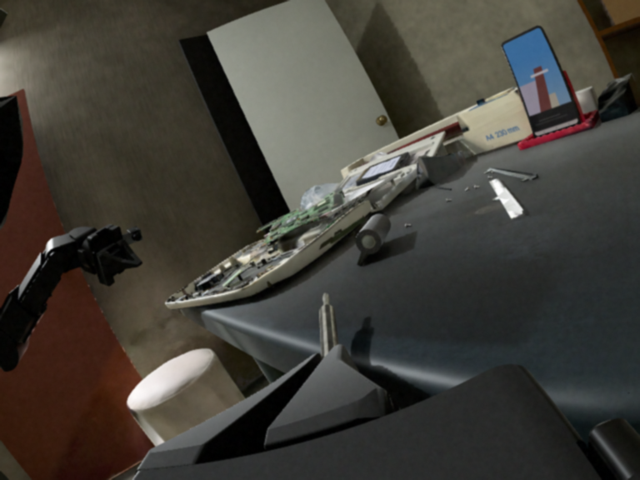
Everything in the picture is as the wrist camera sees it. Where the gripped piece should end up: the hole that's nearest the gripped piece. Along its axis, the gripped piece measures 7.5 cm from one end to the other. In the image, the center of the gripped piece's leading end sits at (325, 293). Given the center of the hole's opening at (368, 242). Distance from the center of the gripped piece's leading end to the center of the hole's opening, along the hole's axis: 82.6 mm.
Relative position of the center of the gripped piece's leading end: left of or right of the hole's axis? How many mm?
left, 3.8 mm

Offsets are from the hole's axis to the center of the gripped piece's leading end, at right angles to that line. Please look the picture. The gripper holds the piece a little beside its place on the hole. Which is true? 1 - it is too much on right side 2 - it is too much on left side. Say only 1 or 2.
2

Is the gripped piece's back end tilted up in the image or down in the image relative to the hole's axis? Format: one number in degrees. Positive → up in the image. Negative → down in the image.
-3

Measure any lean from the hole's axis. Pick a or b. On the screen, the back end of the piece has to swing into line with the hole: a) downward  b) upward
b

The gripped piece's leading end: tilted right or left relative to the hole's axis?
left

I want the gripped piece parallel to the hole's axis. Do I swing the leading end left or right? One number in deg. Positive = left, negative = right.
-21
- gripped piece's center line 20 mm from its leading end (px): (327, 317)
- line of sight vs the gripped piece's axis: 32°
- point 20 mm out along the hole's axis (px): (362, 251)
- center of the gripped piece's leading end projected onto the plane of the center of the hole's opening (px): (363, 241)
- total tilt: 22°
